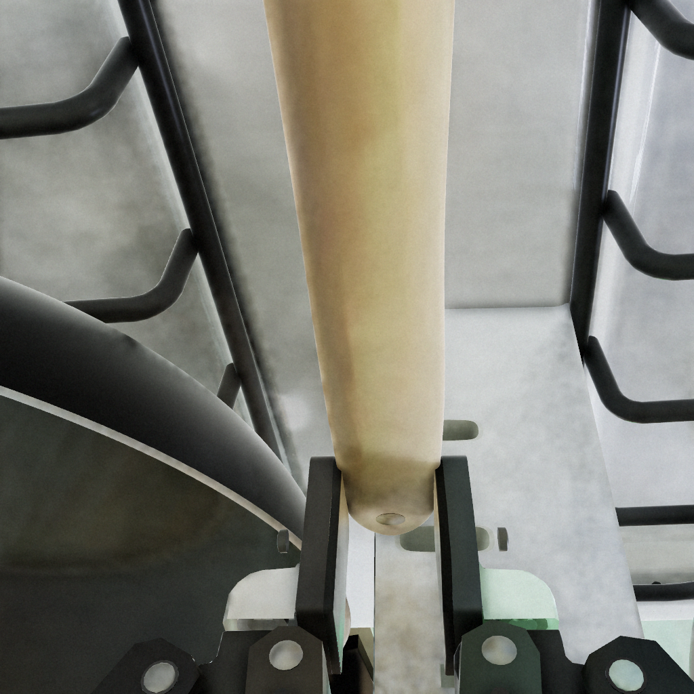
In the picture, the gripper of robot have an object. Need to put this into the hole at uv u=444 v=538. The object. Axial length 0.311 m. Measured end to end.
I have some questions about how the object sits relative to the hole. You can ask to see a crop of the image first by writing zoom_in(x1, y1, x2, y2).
zoom_in(240, 340, 560, 660)
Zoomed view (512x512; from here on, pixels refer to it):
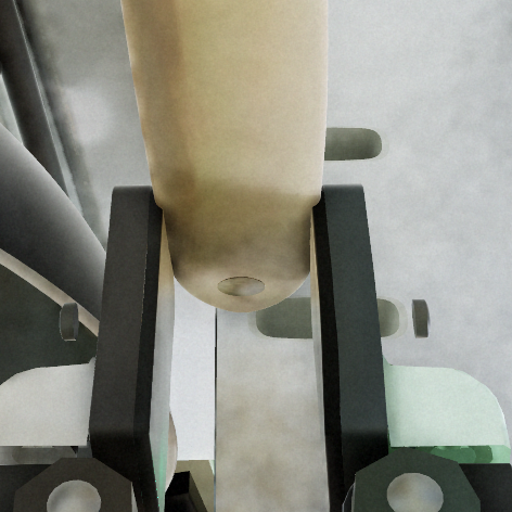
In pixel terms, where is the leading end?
(243, 294)
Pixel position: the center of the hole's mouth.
(327, 317)
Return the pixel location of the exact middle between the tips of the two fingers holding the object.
(239, 230)
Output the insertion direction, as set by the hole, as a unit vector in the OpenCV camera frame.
[0.06, 0.69, 0.72]
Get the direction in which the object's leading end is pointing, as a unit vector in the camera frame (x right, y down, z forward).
[0.08, 0.57, 0.82]
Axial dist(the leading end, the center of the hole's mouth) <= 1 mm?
no
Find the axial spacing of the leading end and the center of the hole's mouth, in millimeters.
12.1
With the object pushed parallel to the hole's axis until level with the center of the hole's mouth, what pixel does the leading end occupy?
(244, 337)
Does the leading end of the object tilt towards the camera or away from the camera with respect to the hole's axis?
away
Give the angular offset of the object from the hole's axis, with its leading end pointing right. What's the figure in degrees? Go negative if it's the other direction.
0.6
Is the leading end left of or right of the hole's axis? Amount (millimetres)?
12.3 mm left
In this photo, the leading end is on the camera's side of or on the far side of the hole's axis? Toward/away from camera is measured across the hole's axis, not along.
camera's side
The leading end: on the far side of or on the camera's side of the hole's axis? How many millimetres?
3.7 mm to the camera's side
